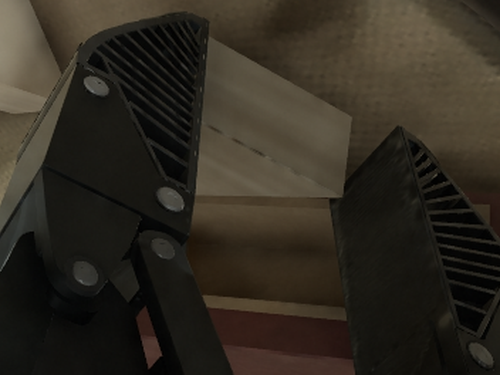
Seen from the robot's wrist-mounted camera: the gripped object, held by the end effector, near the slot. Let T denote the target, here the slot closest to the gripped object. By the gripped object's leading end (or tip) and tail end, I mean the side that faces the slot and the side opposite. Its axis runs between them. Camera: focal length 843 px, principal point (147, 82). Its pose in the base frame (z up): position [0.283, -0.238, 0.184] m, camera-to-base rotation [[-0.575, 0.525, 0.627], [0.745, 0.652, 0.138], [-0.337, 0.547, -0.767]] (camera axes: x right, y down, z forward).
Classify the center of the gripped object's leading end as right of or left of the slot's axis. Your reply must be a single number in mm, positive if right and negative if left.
-11.6
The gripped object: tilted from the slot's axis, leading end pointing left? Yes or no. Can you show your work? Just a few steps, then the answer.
Leading end at (200, 156)
10 mm back along its center line: (189, 129)
If it were straight, that would be at (188, 130)
The difference has a component of 1.1 px right
At about 4.24 px/mm, that's 1.1 / 4.24 = 0.3 mm
Its tail end leans asin(0.3 / 10) = 2° that way, so its leading end points left
So: Yes
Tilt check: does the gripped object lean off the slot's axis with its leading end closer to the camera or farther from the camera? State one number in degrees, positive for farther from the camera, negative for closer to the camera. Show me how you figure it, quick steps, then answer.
Leading end at (200, 156)
10 mm back along its center line: (189, 129)
If it were straight, that would be at (188, 130)
The difference has a component of 0.8 px farther from the camera
At about 3.08 px/mm, that's 0.8 / 3.08 = 0.3 mm
Its tail end leans asin(0.3 / 10) = 2° that way, so its leading end points closer to the camera
So: -2
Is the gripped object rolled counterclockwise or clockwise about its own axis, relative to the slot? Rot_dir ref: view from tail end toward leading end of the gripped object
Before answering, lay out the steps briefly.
Across its leading end, its midline runs from (71, 156) to (347, 156)
Matched to the slot, that would run from (73, 152) to (346, 159)
So it's rolled about 2° counterclockwise
So: Counterclockwise
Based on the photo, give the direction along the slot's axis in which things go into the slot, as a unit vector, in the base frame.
[0.59, 0.76, -0.26]
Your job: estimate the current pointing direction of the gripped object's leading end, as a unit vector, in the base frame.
[0.60, 0.77, -0.22]
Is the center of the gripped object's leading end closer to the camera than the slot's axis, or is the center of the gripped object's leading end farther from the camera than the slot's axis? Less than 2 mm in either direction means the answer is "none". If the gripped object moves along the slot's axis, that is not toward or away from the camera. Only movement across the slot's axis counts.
Farther
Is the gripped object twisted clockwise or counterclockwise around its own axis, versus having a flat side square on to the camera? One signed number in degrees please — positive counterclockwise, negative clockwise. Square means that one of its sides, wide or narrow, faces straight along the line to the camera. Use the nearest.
-29
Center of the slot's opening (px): (291, 253)
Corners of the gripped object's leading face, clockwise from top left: (85, 121), (351, 116), (342, 198), (57, 193)
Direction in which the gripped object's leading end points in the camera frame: [0.30, 0.70, 0.65]
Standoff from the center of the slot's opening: 27.1 mm
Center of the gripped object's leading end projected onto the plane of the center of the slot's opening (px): (228, 218)
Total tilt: 2°
